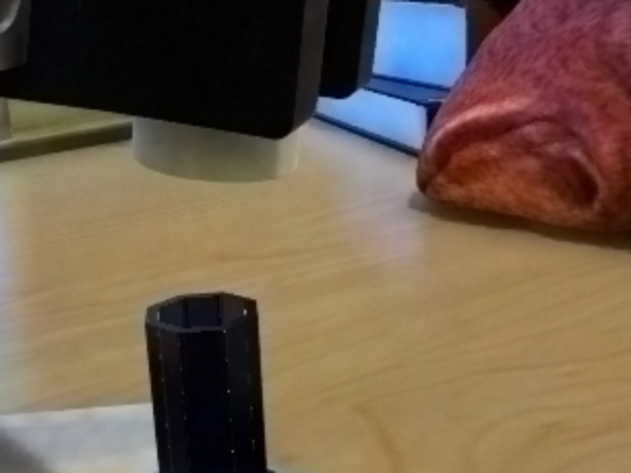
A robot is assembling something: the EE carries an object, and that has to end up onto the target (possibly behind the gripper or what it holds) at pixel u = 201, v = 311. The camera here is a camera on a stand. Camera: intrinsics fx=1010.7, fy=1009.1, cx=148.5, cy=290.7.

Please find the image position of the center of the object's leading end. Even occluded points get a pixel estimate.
[213, 159]

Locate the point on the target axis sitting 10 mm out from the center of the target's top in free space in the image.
[195, 226]

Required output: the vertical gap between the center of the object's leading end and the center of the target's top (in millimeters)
17.4

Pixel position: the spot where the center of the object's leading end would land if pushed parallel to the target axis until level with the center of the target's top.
[224, 312]

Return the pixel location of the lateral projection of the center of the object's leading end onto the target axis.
[190, 160]

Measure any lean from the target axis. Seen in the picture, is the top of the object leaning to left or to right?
right

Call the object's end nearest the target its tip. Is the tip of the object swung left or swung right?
It's swung left.

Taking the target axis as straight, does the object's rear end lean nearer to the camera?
Yes

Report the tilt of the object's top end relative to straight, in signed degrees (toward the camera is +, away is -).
+4°
